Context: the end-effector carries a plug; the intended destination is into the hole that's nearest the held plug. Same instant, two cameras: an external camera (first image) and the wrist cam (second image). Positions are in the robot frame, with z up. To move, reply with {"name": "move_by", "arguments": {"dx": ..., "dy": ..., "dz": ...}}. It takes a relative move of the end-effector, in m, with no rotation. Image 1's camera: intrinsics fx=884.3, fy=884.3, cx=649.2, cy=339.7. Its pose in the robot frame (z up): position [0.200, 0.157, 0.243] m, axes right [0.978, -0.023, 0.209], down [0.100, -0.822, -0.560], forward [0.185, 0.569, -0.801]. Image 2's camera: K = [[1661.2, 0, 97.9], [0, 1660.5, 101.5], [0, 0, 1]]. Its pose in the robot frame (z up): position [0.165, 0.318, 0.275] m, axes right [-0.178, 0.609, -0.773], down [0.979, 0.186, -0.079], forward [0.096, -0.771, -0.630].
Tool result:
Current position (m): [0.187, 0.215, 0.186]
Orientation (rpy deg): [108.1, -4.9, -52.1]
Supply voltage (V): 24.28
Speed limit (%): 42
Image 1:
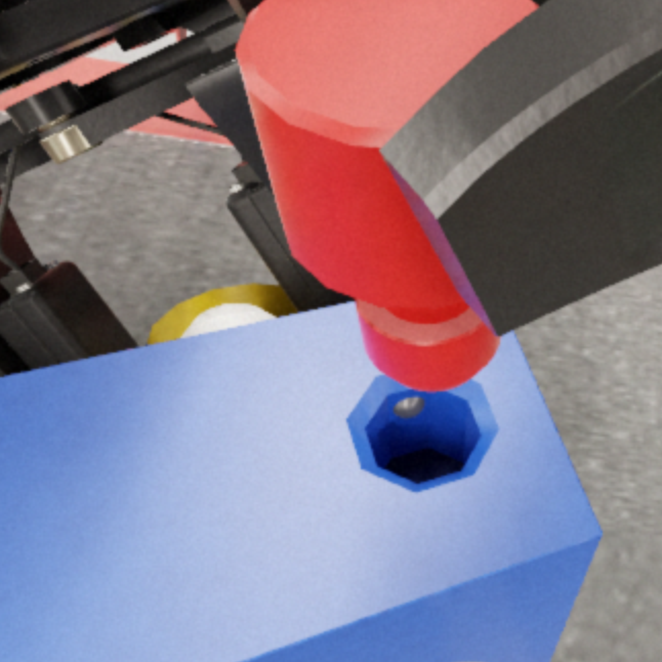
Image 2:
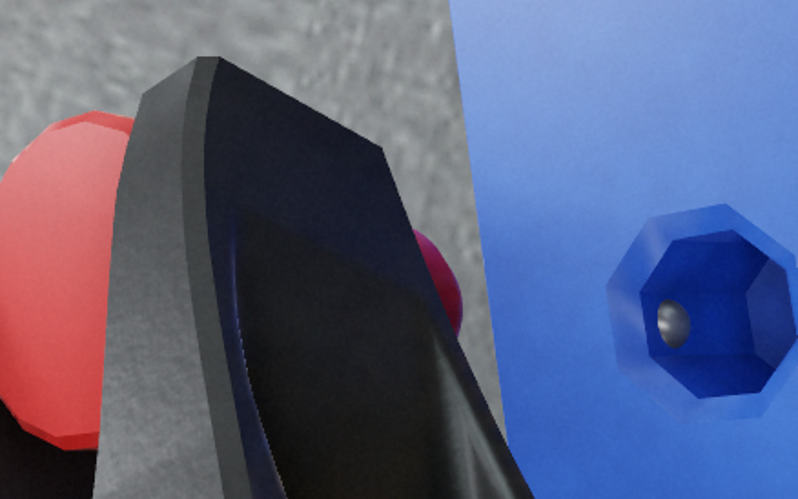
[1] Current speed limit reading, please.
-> 42%
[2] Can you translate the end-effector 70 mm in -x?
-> {"name": "move_by", "arguments": {"dx": -0.070, "dy": 0.000, "dz": 0.000}}
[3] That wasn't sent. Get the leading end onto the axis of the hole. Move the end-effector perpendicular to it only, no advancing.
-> {"name": "move_by", "arguments": {"dx": -0.002, "dy": 0.009, "dz": 0.000}}
